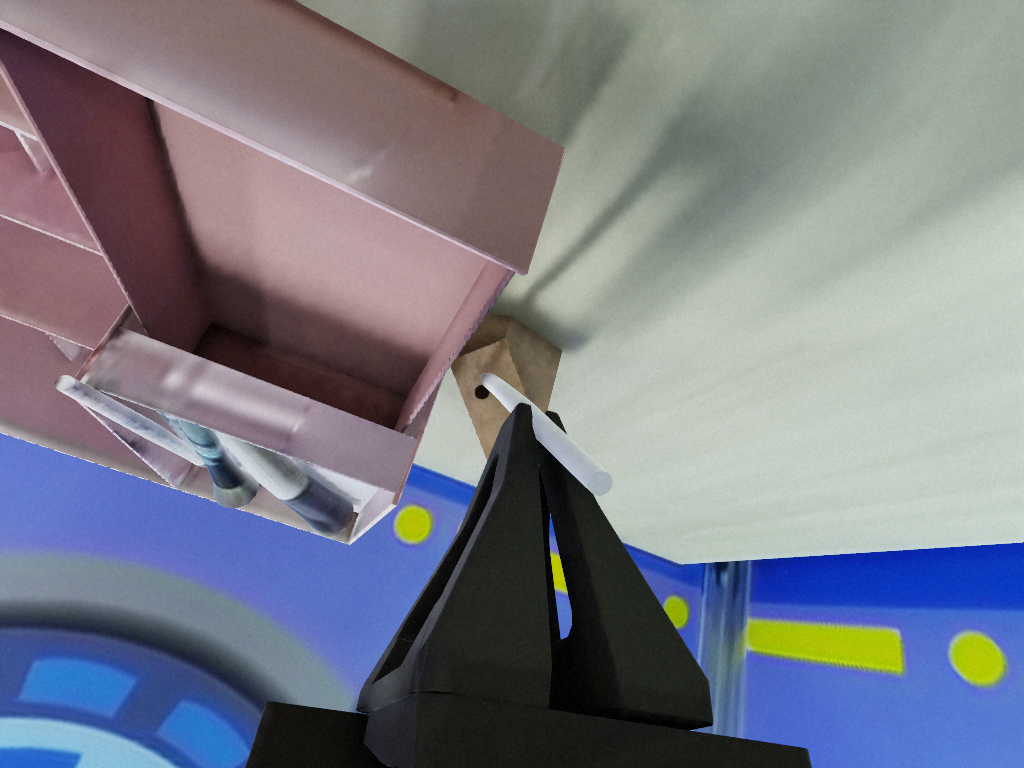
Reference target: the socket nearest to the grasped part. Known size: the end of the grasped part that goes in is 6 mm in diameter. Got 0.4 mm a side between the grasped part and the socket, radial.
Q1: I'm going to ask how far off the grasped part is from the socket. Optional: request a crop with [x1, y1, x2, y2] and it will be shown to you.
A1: [440, 320, 540, 420]
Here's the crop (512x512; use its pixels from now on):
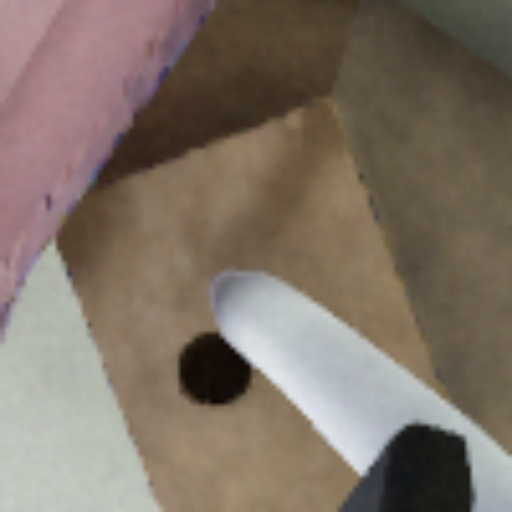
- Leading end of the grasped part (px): x=225, y=288
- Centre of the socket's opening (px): x=213, y=370
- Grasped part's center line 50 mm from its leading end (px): x=337, y=389
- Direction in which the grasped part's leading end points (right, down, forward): [-0.21, -0.15, 0.97]
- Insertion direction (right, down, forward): [-0.04, 0.00, 1.00]
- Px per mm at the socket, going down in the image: 11.5

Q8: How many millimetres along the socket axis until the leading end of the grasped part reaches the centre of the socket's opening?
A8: Unclear from nearly end-on: probably 0 to 12 mm. A side view would settle it.
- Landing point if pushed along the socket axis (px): x=225, y=288

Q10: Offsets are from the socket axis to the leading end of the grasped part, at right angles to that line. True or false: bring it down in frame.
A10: True

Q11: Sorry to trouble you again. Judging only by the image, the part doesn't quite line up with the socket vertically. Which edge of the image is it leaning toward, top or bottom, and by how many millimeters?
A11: Top, 7 mm

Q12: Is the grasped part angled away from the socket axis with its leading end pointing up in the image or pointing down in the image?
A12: Up

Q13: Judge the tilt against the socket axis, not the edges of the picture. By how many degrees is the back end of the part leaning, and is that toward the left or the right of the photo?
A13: 10°, toward the right.

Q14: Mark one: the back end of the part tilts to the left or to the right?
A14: right
